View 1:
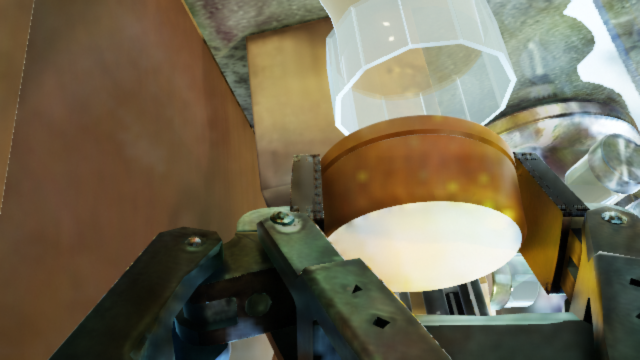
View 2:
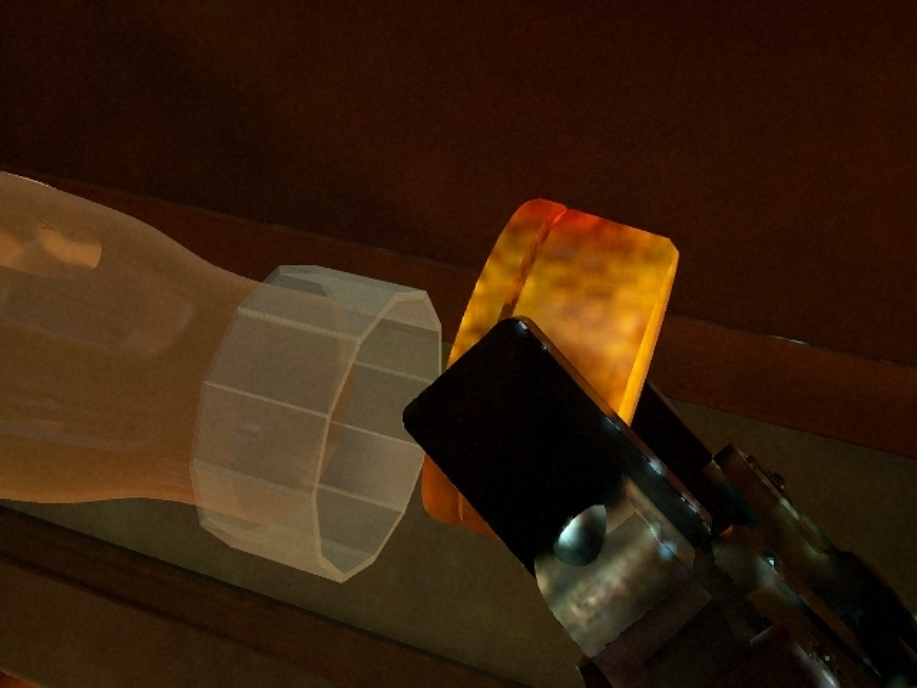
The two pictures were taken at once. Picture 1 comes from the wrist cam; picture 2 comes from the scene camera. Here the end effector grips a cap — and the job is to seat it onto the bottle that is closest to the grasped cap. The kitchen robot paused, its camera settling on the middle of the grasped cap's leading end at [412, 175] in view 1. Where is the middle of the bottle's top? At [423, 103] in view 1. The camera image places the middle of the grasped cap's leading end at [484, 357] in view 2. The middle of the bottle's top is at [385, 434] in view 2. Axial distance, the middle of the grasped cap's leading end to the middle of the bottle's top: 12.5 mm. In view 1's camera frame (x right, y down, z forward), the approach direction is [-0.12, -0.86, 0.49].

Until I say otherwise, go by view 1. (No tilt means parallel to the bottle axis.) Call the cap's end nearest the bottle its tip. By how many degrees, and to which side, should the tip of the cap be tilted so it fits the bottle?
5° to the left
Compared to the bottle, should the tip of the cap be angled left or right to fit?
Left.
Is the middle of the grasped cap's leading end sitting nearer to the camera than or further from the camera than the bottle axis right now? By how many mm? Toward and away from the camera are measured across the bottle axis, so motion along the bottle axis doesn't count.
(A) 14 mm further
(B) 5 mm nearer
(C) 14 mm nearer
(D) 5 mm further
A
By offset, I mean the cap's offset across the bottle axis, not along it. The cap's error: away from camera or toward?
Away from the camera.
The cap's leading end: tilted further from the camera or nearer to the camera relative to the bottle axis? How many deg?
further, 6°
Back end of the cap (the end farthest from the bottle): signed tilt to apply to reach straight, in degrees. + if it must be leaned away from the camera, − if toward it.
6°
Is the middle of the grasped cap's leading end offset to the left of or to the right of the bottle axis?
left
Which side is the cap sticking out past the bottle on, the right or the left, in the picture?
left
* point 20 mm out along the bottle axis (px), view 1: [440, 168]
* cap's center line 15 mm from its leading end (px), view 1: [417, 222]
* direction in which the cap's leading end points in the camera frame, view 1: [-0.01, -0.82, 0.57]
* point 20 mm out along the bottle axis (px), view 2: [502, 467]
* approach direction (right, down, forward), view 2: [-0.92, -0.23, 0.31]
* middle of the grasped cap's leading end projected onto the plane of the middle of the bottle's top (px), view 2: [412, 339]
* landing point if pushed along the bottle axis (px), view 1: [403, 138]
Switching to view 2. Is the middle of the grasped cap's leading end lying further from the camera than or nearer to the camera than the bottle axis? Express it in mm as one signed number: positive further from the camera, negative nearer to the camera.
1
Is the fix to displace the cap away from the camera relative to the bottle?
No
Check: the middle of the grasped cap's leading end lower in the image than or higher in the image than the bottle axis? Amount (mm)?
higher, 16 mm
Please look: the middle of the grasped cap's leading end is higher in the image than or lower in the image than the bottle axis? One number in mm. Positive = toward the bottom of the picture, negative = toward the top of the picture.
-16
